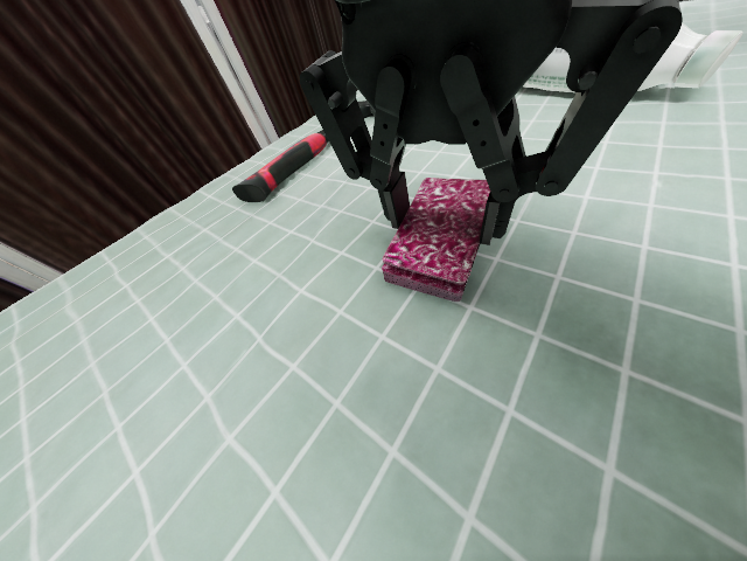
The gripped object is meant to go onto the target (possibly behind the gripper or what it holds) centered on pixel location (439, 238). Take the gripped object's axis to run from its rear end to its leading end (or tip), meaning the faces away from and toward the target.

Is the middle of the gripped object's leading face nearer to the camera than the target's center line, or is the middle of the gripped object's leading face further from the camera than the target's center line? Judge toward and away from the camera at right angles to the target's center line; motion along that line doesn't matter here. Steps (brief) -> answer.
Leading end at x=441, y=225, target at x=439, y=238
Gap along the axis ≈ 11.2 mm
Pushed straight on, it lands at x=440, y=236
Its miss has a component of 2.3 px further from the camera
Scale that way ≈ 0.89 px/mm
Offset = 2.3 / 0.89 = 2.6 mm
Final answer: Further

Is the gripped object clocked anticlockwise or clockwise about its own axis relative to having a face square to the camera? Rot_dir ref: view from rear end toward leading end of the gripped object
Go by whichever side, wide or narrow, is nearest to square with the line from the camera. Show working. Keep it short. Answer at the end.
Across its leading end, its midline runs from x=404, y=219 to x=483, y=231
Square to the camera, that would run from x=402, y=229 to x=484, y=220
So it's rolled about 20° clockwise
Final answer: Clockwise

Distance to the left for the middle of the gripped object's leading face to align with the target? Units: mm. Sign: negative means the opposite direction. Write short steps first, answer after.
Leading end at x=441, y=225, target at x=439, y=238
Gap along the axis ≈ 11.2 mm
Pushed straight on, it lands at x=440, y=236
Its miss has a component of 1.6 px to the right
Scale that way ≈ 1.34 px/mm
Offset = 1.6 / 1.34 = 1.2 mm
Final answer: 1.2

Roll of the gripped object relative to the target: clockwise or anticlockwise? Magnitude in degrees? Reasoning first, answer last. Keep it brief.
Across its leading end, its midline runs from x=404, y=219 to x=483, y=231
Matched to the target, that would run from x=405, y=219 to x=483, y=231
So it's rolled about 0°
Final answer: 0°

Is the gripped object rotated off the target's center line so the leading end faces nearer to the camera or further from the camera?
Further

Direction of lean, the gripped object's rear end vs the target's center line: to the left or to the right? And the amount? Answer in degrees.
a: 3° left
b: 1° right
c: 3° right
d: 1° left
a

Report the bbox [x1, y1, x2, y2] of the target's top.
[387, 201, 488, 291]

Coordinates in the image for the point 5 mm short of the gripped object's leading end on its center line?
x=441, y=220

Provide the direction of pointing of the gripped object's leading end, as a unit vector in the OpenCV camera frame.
[0.28, 0.47, 0.84]

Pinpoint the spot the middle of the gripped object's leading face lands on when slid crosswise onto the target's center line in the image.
x=439, y=227
